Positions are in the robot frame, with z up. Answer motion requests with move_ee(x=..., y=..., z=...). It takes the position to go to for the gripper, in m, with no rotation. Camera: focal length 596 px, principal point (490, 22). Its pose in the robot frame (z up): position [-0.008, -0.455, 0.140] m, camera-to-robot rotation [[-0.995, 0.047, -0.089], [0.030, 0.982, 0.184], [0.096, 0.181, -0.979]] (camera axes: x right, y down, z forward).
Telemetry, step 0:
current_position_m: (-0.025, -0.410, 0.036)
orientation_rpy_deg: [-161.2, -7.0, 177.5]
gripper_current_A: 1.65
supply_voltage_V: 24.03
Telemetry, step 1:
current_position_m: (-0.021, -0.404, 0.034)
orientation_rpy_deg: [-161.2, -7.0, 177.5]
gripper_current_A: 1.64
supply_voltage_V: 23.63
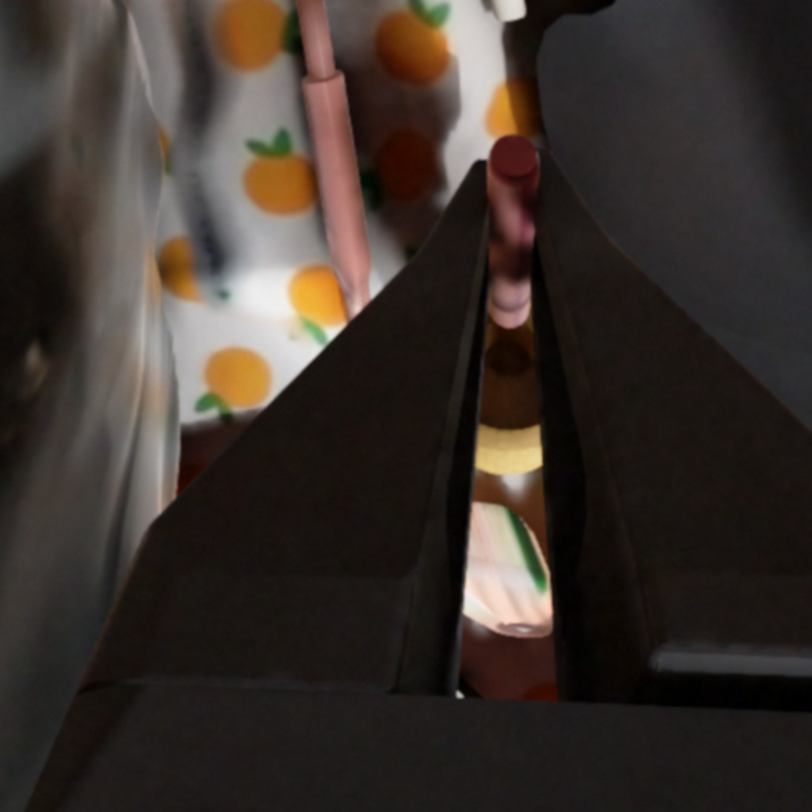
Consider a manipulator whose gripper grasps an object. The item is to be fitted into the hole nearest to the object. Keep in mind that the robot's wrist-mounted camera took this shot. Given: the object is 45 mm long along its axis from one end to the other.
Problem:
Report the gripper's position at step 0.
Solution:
(-0.025, -0.410, 0.036)

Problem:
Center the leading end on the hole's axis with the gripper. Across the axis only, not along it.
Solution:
move_ee(x=-0.021, y=-0.402, z=0.038)

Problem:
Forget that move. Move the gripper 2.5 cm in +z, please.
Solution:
move_ee(x=-0.021, y=-0.404, z=0.059)
